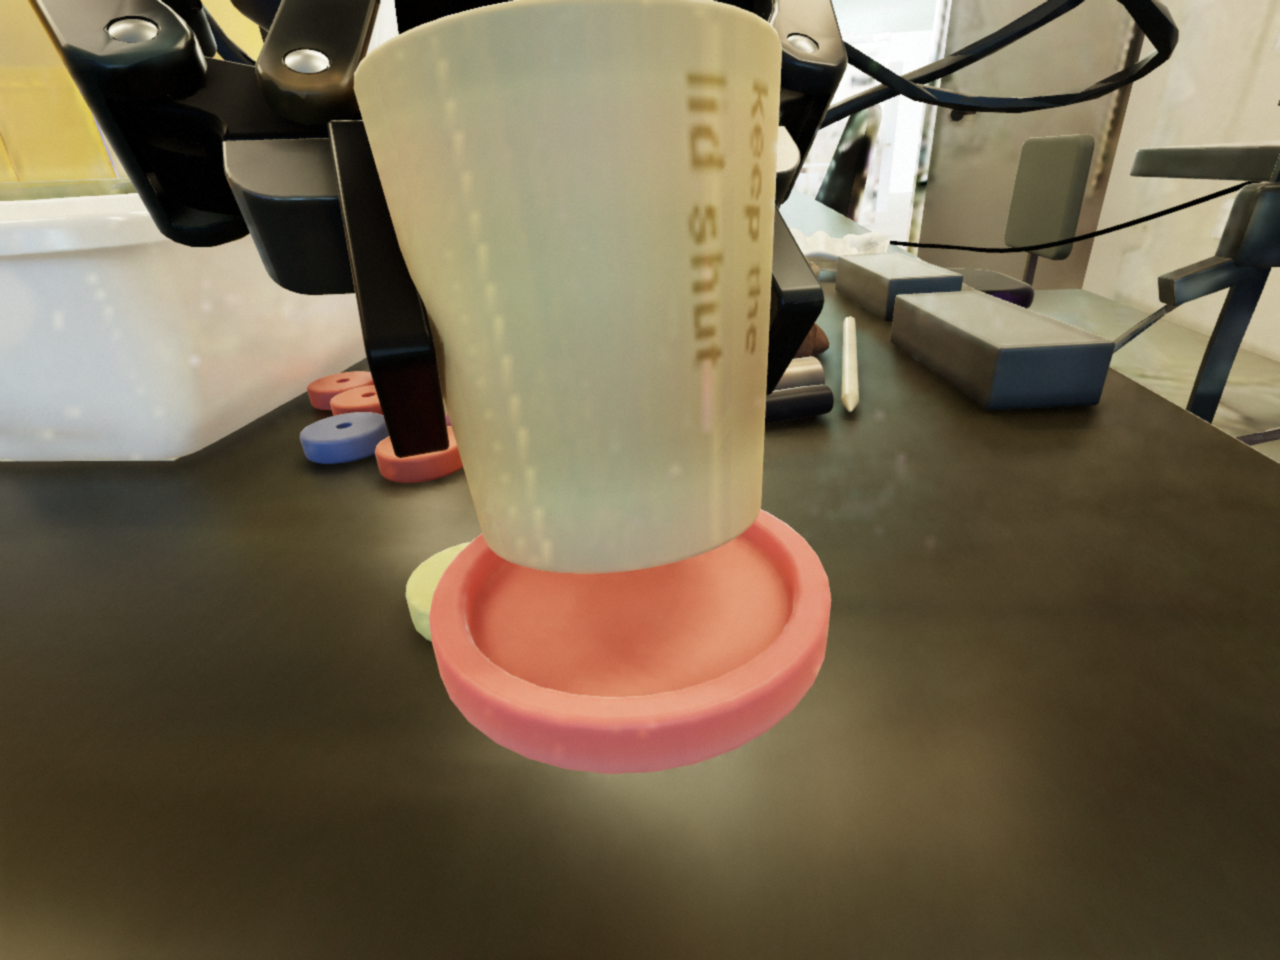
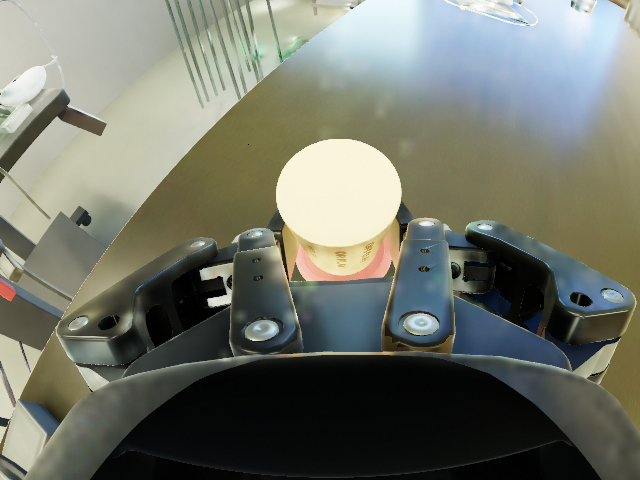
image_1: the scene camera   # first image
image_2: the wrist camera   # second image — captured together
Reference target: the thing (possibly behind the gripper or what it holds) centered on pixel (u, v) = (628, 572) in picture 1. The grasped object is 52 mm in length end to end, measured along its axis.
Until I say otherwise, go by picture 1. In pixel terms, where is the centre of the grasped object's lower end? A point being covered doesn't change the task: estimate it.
[622, 513]

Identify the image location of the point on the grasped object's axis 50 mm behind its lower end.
[574, 101]

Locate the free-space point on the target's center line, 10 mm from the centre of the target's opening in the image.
[624, 509]

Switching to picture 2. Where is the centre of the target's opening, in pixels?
[343, 243]

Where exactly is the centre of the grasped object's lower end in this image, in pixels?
[342, 240]

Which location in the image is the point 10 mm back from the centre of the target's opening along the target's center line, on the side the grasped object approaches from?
[342, 233]

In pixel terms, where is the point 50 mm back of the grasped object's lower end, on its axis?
[338, 190]

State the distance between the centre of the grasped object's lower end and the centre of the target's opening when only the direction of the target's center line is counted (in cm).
0.8 cm

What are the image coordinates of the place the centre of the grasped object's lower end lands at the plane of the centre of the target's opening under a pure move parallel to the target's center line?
[342, 247]

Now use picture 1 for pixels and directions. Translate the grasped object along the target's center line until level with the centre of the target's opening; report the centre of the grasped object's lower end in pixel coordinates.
[626, 562]

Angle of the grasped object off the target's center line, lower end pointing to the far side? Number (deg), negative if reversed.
-8

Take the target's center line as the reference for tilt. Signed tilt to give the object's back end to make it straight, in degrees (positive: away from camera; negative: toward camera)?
-8°

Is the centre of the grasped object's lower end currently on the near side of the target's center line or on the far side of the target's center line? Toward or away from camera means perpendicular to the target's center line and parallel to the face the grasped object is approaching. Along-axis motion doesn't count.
Far side

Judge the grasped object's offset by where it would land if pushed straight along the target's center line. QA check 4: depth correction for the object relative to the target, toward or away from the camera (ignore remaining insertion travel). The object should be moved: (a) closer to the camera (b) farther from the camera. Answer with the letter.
a

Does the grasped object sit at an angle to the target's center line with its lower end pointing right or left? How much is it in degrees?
Right, 2°

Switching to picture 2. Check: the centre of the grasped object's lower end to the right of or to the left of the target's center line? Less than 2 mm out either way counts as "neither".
neither
